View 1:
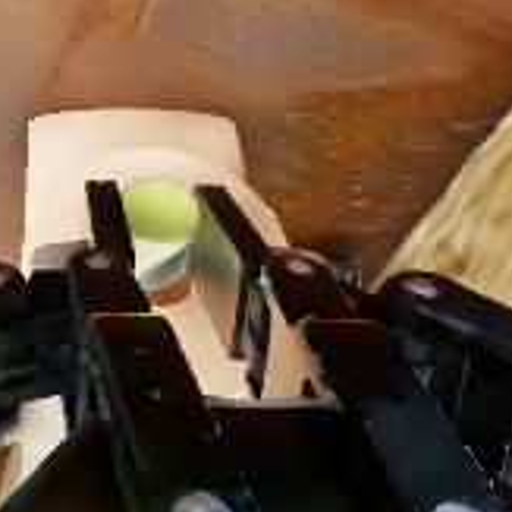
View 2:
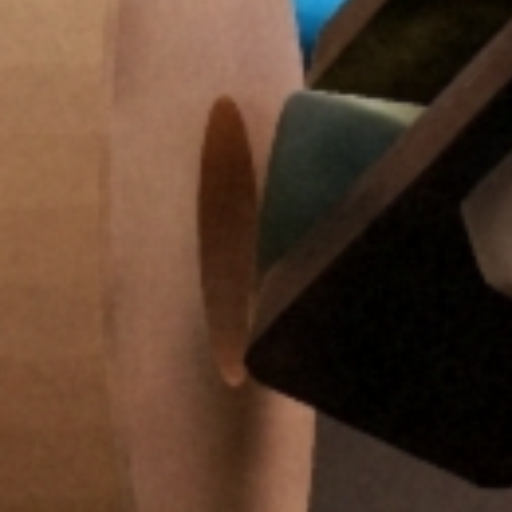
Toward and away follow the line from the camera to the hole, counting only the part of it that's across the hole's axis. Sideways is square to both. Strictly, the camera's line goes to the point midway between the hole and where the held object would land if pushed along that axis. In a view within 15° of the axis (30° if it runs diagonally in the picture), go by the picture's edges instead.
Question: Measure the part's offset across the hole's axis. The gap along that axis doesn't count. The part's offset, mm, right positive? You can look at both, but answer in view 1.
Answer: -3.3 mm
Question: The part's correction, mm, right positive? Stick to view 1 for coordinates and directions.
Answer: 3.3 mm
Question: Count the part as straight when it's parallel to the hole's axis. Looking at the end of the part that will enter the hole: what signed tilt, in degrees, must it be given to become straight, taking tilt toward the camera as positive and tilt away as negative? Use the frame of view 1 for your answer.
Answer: -12°
